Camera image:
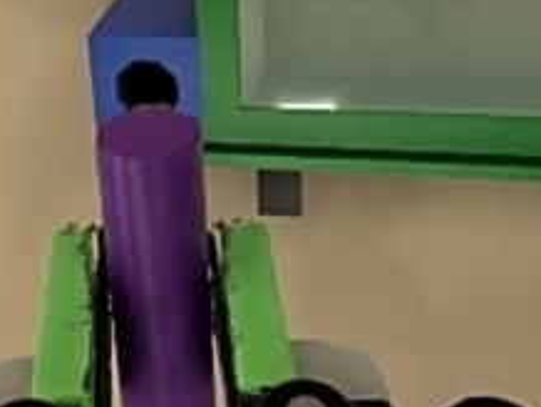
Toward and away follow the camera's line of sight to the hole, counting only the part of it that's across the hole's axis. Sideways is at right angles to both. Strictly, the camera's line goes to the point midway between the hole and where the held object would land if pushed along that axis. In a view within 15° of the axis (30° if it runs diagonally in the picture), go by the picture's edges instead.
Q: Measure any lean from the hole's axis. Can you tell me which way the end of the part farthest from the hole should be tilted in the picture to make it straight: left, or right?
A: Left
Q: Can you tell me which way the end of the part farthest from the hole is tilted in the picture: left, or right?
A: Right
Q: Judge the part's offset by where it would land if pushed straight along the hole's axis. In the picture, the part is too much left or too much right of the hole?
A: Too much right
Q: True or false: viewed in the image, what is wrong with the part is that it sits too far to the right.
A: True
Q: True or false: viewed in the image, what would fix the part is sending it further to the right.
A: False
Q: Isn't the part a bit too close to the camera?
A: Yes
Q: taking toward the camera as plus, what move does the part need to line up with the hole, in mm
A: -4.3 mm
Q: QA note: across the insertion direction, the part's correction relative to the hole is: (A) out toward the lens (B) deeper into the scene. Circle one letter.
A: B
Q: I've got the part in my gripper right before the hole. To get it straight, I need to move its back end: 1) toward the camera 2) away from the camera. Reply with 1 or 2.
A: 2
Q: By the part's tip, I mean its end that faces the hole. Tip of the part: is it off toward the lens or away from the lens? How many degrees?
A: Away from the lens, 6°
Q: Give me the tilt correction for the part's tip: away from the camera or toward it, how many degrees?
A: Toward the camera, 6°
